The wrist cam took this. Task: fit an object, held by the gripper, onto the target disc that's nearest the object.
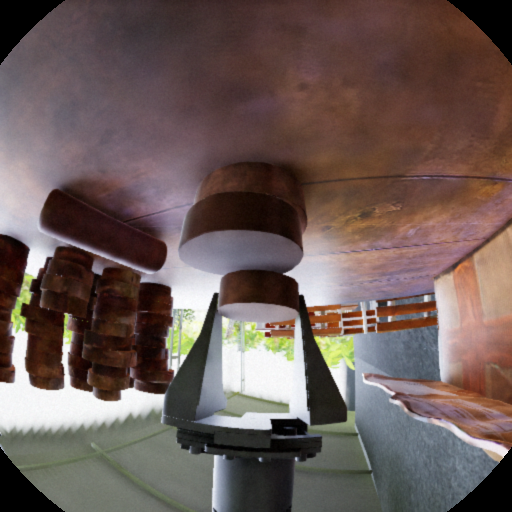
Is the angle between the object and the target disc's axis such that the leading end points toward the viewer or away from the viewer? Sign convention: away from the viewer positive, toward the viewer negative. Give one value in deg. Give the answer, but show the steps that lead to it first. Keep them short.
If it were straight, the object would be seen about 77° from end-on
It's seen about 71° from end-on
Its back end leans 77 - 71 = 6° toward the viewer, so its leading end points away from the viewer
So: 6
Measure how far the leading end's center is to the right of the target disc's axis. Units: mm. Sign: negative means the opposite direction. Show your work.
Leading end at [258, 286], target disc at [243, 260]
Gap along the axis ≈ 5.3 mm
Pushed straight on, it lands at [258, 279]
Its miss has a component of 15.8 px to the right
Scale that way ≈ 1.72 px/mm
Offset = 15.8 / 1.72 = 9.2 mm
So: 9.2
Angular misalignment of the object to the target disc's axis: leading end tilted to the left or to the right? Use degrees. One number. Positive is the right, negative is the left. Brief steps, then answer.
Leading end at [258, 286]
10 mm back along its center line: [258, 301]
If it were straight, that would be at [258, 302]
The difference has a component of 0.5 px to the left
At about 1.57 px/mm, that's 0.5 / 1.57 = 0.3 mm
Its back end leans asin(0.3 / 10) = 2° that way, so its leading end points to the right
So: 2
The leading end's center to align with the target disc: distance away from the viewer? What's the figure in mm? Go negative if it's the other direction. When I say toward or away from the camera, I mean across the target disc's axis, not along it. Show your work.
Leading end at [258, 286], target disc at [243, 260]
Gap along the axis ≈ 5.3 mm
Pushed straight on, it lands at [258, 279]
Its miss has a component of 17.6 px away from the viewer
Scale that way ≈ 0.51 px/mm
Offset = 17.6 / 0.51 = 34.5 mm
So: -34.5
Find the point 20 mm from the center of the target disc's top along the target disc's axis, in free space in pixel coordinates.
[241, 299]
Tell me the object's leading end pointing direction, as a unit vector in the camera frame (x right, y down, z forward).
[0.04, -0.89, 0.46]
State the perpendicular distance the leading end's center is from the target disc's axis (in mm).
35.5
